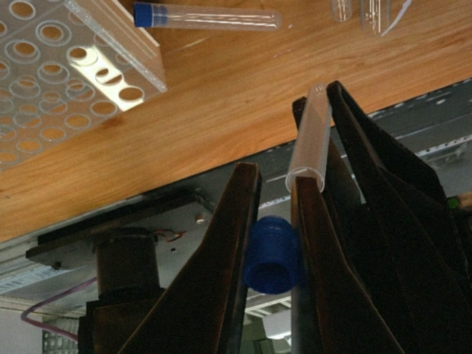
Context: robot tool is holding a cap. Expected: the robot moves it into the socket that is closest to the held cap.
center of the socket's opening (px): (304, 183)
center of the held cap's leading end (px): (272, 227)
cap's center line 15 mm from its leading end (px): (270, 272)
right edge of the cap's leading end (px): (293, 230)
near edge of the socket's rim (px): (308, 168)
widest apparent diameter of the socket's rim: 37 px
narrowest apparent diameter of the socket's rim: 30 px
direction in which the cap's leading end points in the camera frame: [0.10, -0.62, 0.78]
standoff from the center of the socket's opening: 25.8 mm
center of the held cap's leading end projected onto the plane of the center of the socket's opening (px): (286, 175)
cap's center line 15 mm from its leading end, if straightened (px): (262, 268)
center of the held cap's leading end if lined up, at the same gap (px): (294, 237)
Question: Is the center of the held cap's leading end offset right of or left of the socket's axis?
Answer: left
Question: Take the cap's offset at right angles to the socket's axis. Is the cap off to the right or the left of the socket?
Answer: It's off to the left.
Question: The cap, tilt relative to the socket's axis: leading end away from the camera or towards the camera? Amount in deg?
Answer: towards, 4 degrees
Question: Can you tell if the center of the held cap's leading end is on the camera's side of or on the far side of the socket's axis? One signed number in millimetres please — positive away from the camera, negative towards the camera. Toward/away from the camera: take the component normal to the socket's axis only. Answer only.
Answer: -1.4
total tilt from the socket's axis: 9 degrees
